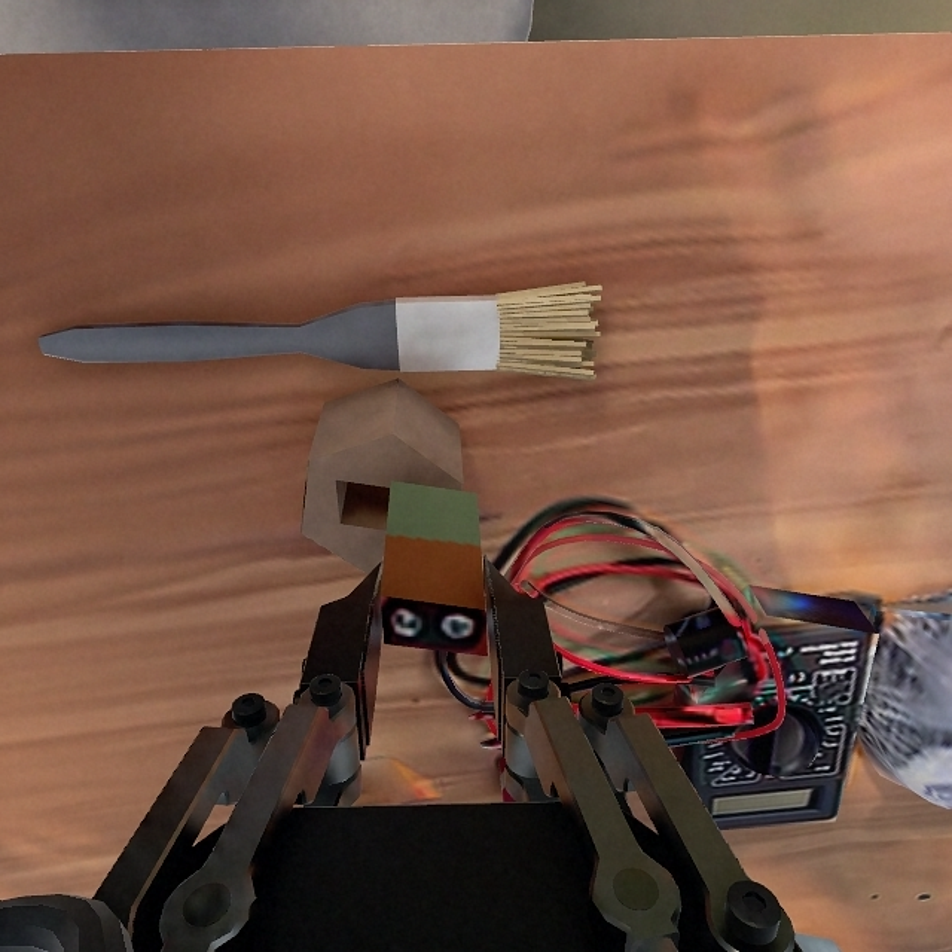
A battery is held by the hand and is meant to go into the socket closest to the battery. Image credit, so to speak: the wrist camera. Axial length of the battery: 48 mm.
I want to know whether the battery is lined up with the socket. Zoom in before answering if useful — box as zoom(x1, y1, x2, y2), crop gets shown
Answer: zoom(240, 320, 610, 690)
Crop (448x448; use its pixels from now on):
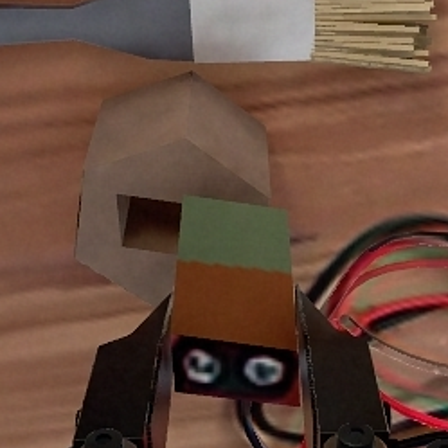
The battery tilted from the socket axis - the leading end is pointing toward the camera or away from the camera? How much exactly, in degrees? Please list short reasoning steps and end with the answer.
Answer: If it were straight, the battery would be seen about 34° from end-on
It's seen about 37° from end-on
Its rear end leans 37 - 34 = 3° away from the camera, so its leading end points toward the camera
So: 3 degrees toward
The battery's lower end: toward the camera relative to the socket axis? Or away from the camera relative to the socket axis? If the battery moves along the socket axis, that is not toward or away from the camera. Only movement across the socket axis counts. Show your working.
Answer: Leading end at [238, 228], socket at [170, 228]
Gap along the axis ≈ 12.8 mm
Pushed straight in, it lands at [237, 201]
Its miss has a component of 30.1 px toward the camera
Scale that way ≈ 3.22 px/mm
Offset = 30.1 / 3.22 = 9.3 mm
So: Toward
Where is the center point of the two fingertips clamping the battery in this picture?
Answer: [236, 293]
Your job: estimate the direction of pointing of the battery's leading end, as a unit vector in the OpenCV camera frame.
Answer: [-0.04, -0.57, 0.82]
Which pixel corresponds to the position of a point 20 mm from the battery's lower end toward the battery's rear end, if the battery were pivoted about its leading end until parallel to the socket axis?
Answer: [238, 277]
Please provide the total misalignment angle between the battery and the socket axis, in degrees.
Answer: 4
